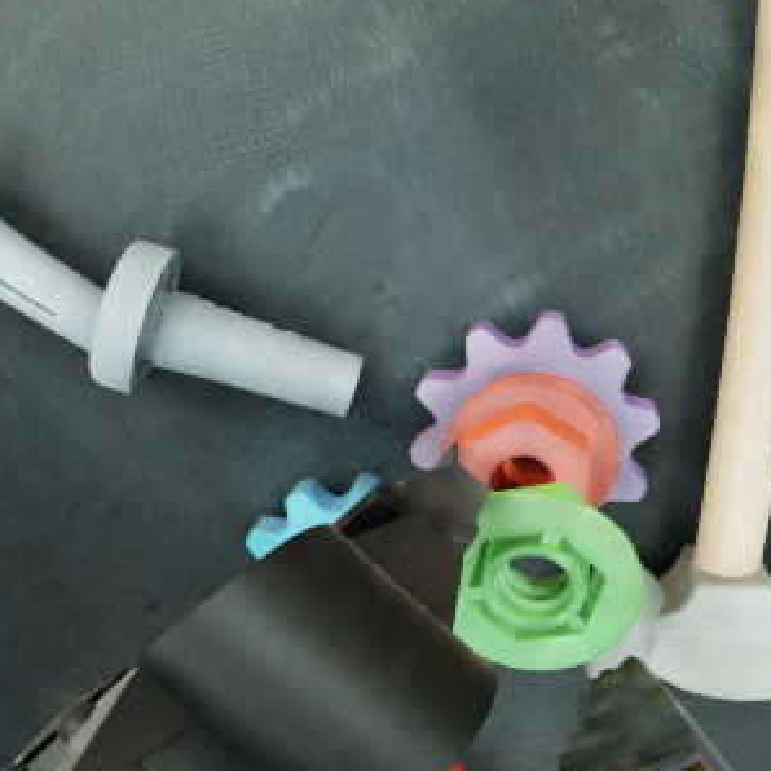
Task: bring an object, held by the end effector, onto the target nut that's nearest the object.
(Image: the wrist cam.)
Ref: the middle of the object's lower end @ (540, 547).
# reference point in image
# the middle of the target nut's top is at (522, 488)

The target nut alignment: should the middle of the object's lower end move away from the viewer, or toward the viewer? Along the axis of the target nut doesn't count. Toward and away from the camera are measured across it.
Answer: Toward

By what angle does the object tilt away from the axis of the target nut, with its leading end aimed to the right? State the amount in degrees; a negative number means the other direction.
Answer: 3

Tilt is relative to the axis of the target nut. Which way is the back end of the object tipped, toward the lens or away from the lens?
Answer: Away from the lens

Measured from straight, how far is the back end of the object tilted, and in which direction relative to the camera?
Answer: 7°, away from the camera

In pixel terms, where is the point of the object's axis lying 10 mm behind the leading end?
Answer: (535, 581)

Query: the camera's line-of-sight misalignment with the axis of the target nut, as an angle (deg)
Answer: 22

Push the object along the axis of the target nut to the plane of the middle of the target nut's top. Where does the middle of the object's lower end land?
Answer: (542, 508)

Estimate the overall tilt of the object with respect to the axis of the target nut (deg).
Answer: 8
